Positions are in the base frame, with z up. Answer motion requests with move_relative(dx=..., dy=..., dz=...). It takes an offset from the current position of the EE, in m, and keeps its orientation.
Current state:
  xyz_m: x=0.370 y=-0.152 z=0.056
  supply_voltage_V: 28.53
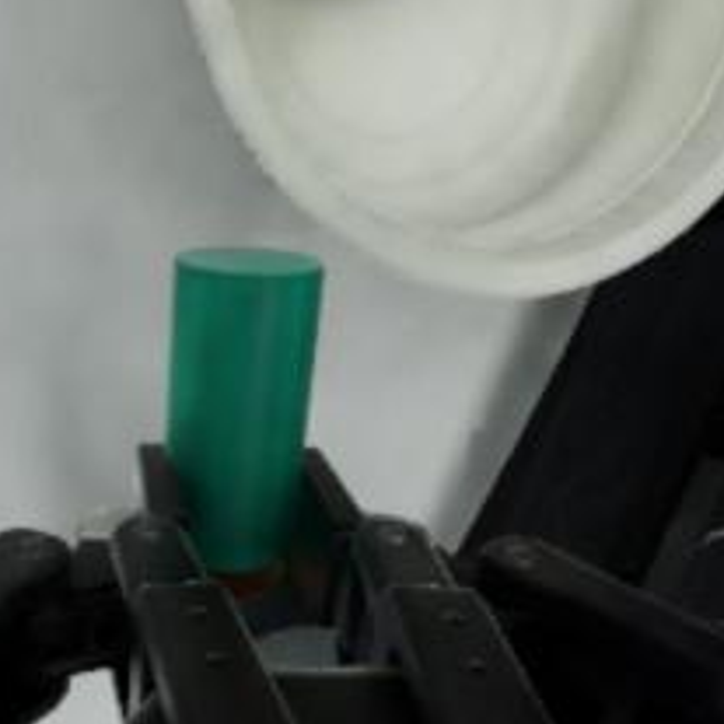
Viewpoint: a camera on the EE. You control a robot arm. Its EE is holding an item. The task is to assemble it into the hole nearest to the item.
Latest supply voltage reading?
28.53 V
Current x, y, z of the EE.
x=0.370 y=-0.152 z=0.056
